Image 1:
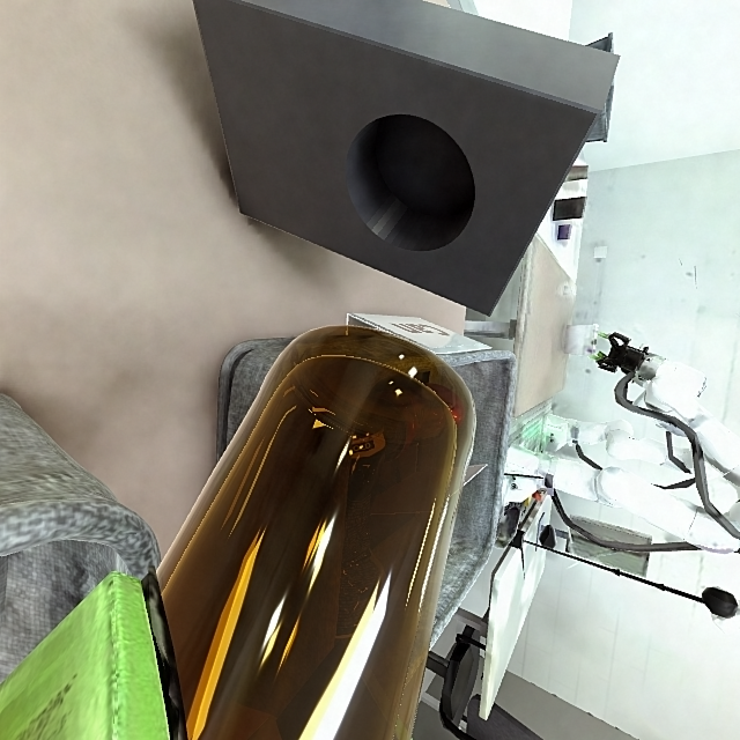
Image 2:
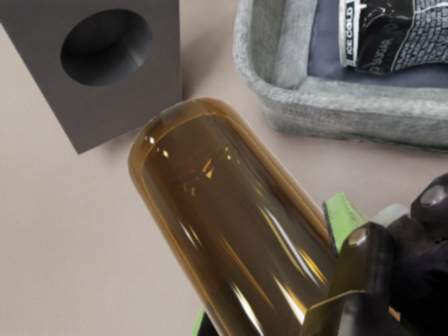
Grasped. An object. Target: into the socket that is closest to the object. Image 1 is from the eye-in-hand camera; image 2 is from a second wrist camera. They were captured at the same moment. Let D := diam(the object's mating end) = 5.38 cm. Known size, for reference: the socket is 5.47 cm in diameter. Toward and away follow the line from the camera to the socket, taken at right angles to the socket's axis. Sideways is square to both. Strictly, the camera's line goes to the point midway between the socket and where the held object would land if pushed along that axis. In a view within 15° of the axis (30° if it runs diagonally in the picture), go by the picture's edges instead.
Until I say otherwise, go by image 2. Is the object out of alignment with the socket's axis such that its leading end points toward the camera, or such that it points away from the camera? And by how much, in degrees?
7° away

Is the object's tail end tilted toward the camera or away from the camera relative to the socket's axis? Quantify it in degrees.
7° toward

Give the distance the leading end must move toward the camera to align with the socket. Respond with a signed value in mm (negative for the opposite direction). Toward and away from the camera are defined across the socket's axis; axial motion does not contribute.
-27.9

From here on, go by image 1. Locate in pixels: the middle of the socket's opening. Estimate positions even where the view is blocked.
(406, 191)

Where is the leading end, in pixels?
(381, 382)

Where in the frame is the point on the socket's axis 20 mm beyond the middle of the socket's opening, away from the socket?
(385, 218)

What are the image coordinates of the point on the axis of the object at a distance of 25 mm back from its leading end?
(348, 468)

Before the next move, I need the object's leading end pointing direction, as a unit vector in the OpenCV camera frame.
[0.33, -0.79, 0.52]

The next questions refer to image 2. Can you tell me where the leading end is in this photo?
(179, 139)

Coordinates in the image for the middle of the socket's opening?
(109, 51)

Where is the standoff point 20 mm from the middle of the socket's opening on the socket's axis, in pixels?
(124, 75)

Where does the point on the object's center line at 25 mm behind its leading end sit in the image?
(210, 183)

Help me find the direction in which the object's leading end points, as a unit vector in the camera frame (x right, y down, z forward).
[-0.54, -0.72, 0.43]

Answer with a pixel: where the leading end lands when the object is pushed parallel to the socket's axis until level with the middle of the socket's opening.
(97, 10)

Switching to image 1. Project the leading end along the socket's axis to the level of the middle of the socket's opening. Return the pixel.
(474, 215)

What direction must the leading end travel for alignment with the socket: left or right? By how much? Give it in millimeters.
27.1 mm left
